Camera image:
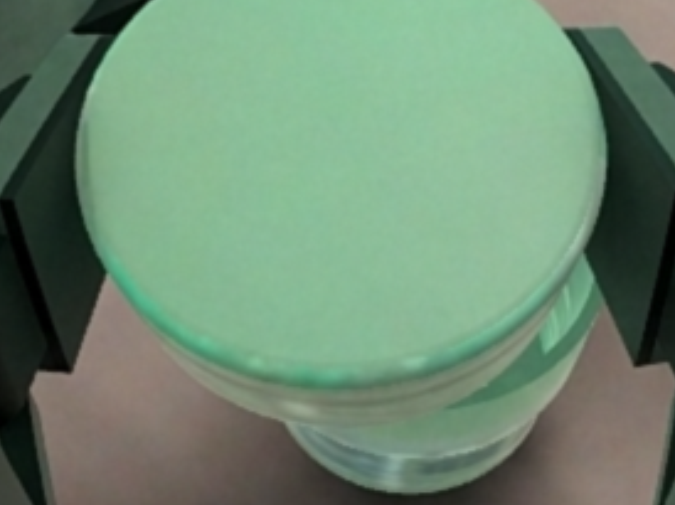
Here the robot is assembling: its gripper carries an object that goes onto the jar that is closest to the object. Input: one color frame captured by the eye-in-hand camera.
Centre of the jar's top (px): [418, 228]
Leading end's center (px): [343, 204]
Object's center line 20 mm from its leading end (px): [338, 113]
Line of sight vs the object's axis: 27 degrees
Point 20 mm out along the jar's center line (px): [426, 127]
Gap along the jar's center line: 7.6 mm
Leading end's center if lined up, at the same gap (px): [421, 193]
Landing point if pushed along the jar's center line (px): [345, 238]
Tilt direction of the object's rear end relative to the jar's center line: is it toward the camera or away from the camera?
Toward
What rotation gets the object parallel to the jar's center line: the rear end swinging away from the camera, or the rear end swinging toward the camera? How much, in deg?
Away, 9 degrees
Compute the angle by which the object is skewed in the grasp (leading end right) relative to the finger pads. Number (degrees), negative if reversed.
0
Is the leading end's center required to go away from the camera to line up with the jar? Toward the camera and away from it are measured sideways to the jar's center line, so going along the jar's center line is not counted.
Yes
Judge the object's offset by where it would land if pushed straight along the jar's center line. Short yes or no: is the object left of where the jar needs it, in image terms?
Yes
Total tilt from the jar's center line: 9 degrees
